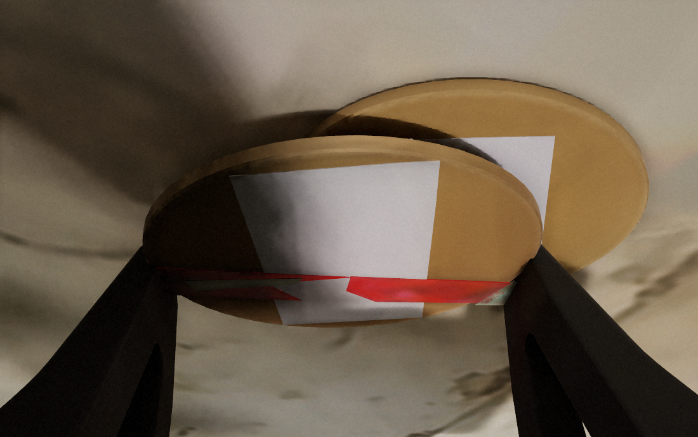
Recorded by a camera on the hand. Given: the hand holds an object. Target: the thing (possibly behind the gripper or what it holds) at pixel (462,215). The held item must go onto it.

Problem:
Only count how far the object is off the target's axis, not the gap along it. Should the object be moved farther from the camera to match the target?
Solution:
Yes

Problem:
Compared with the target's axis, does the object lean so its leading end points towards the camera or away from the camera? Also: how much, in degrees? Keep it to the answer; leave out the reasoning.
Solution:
4.1° towards

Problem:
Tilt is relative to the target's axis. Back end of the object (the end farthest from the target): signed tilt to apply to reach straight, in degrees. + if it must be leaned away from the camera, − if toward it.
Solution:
-4.1°

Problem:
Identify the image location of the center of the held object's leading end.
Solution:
(347, 247)

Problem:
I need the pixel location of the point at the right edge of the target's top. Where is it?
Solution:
(643, 218)

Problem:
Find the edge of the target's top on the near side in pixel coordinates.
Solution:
(478, 90)

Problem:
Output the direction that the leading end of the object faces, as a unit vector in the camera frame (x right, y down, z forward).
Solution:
[-0.07, -0.90, 0.43]

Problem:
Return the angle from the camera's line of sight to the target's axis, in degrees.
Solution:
57.2

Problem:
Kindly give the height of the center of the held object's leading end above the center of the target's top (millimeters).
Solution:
8.4

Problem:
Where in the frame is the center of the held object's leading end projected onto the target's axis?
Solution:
(463, 263)

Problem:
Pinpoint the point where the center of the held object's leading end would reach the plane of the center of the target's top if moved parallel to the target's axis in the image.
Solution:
(350, 198)
